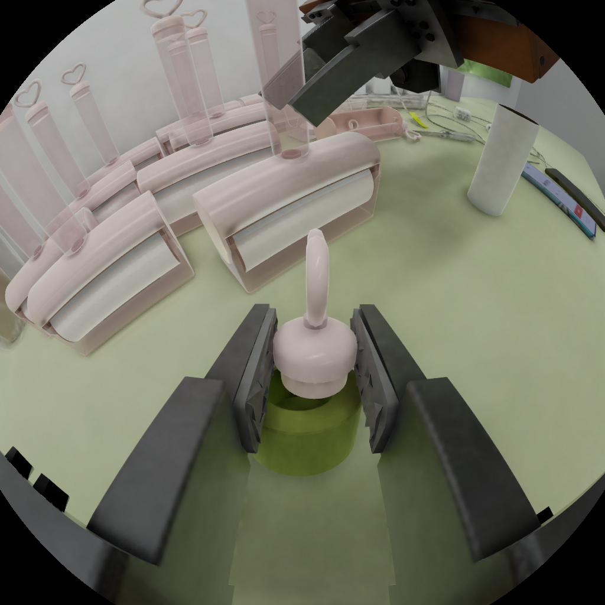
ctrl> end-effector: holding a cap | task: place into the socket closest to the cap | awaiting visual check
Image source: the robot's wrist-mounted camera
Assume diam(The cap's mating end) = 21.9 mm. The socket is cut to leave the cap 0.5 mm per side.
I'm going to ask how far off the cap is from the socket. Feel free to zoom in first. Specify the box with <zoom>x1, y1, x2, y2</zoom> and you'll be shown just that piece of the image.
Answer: <zoom>170, 200, 470, 500</zoom>
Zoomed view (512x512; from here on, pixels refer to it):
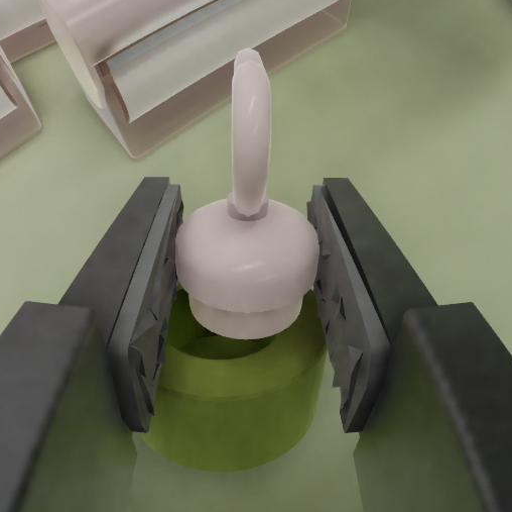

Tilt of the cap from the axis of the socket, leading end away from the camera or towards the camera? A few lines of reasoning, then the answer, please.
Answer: If it were straight, the cap would be seen about 54° from end-on
It's seen about 50° from end-on
Its tail end leans 54 - 50 = 4° towards the camera, so its leading end points away from the camera
Answer: away

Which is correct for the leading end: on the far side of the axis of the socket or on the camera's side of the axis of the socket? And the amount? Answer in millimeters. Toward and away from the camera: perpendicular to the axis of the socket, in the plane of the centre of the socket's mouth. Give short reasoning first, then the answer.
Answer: Leading end at (245, 300), socket at (220, 315)
Gap along the axis ≈ 5.7 mm
Pushed straight in, it lands at (245, 325)
Its miss has a component of 10.6 px towards the camera
Scale that way ≈ 3.52 px/mm
Offset = 10.6 / 3.52 = 3.0 mm
Answer: camera's side, 3.0 mm

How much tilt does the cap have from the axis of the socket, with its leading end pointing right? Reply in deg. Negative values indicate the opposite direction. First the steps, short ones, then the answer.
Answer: Leading end at (245, 300)
30 mm back along its center line: (248, 123)
If it were straight, that would be at (247, 120)
The difference has a component of 1.0 px right
At about 7.34 px/mm, that's 1.0 / 7.34 = 0.1 mm
Its tail end leans asin(0.1 / 30) = 0° that way
Answer: 0
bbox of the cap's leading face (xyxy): [189, 267, 301, 339]
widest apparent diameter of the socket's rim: 128 px
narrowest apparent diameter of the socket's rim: 79 px
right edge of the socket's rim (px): (284, 314)
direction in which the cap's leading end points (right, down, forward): [0.01, 0.92, 0.39]
